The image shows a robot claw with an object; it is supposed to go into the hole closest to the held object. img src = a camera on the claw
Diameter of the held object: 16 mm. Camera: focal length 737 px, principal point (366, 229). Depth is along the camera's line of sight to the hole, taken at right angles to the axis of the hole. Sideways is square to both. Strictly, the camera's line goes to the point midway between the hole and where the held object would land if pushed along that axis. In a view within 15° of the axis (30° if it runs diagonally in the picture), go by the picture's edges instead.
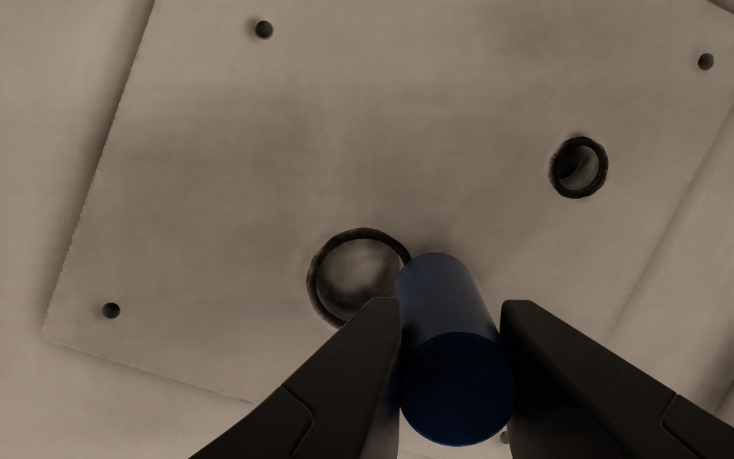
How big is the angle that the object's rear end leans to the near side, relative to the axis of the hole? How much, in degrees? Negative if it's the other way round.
10.4
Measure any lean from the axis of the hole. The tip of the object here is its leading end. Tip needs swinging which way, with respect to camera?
Toward the camera.
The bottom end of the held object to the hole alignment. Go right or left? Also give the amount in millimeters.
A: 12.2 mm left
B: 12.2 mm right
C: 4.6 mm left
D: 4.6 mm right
A
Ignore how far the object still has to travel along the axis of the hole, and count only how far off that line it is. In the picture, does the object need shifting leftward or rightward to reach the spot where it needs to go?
It needs shifting leftward.
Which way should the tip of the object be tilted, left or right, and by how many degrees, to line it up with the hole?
Left, 5.7 degrees
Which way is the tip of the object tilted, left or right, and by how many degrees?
Right, 5.7 degrees
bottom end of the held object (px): (434, 291)
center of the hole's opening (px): (361, 282)
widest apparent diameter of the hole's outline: 91 px
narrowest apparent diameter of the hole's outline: 84 px
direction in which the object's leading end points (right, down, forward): [0.03, -0.18, 0.98]
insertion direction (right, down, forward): [-0.14, -0.30, 0.94]
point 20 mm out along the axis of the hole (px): (376, 323)
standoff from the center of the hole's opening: 7.2 mm
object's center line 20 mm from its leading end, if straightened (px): (461, 335)
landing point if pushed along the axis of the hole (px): (426, 278)
